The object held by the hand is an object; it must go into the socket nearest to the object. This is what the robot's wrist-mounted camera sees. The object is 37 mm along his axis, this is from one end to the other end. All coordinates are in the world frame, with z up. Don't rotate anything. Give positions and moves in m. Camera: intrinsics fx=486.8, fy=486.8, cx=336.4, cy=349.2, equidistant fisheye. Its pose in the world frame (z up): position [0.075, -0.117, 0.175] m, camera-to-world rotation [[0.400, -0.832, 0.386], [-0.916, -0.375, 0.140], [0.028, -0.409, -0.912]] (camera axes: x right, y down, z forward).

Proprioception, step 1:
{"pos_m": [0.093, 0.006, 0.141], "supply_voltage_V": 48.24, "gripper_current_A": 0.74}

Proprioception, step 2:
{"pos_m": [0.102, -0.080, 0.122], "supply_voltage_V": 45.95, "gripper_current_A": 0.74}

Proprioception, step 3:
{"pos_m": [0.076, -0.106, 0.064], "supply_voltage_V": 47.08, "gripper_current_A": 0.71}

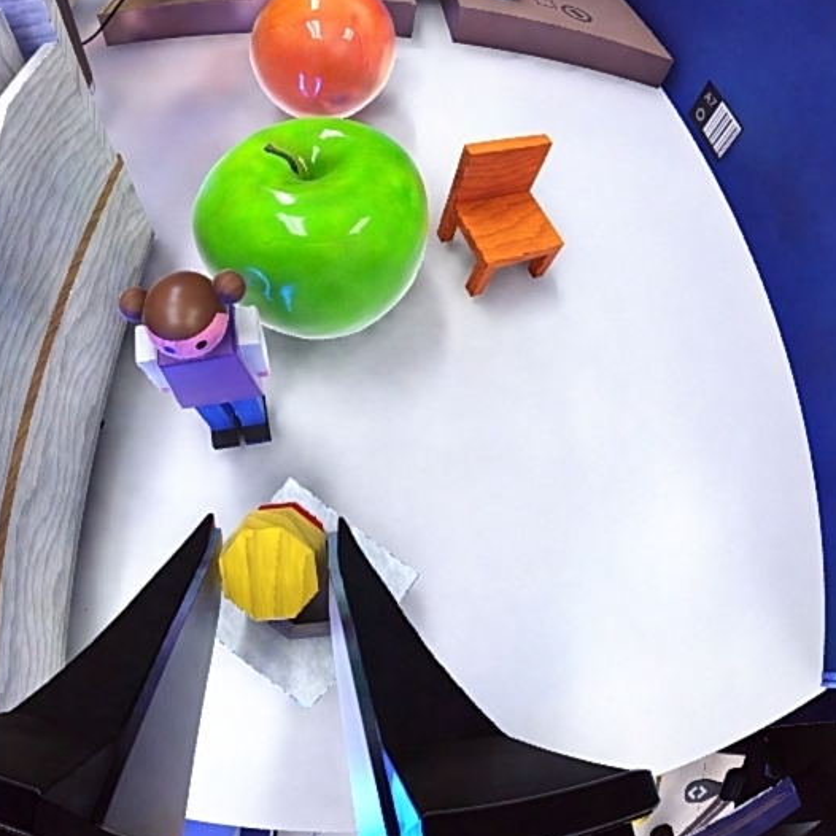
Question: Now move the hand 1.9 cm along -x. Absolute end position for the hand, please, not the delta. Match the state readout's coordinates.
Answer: [0.057, -0.106, 0.064]
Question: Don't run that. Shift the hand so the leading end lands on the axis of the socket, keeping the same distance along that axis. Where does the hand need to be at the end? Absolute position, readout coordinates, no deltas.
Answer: [0.068, -0.116, 0.064]
